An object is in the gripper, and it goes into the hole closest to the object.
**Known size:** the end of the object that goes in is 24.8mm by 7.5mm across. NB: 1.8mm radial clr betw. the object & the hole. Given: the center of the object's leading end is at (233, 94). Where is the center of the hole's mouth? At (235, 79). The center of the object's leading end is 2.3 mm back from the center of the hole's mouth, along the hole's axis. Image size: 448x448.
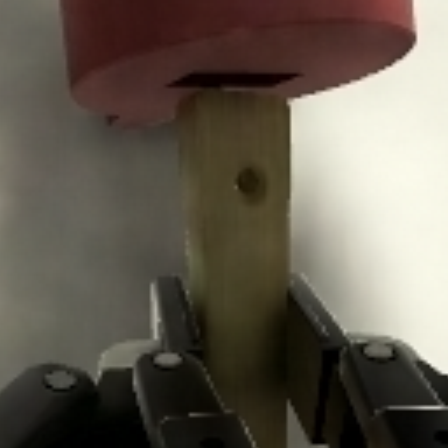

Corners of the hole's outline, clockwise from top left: (163, 86), (191, 71), (307, 72), (273, 86)
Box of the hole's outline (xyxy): [163, 71, 307, 86]
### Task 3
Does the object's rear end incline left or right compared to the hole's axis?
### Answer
Left
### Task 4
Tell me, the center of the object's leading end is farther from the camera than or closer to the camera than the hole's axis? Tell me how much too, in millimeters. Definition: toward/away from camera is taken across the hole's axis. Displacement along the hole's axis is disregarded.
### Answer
Hard to tell from this view: somewhere between 1.0 mm farther and 15.0 mm farther. A closer look or another angle would help.
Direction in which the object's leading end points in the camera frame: [-0.04, -1.00, 0.03]
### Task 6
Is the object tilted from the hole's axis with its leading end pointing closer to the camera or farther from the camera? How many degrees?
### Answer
Farther, 3 degrees
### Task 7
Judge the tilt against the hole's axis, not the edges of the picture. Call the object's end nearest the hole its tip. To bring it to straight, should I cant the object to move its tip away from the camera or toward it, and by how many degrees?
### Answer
Tip toward the camera, 3°
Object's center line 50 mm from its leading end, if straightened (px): (258, 327)
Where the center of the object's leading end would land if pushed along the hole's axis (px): (232, 83)
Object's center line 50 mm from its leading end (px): (244, 329)
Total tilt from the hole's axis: 5 degrees
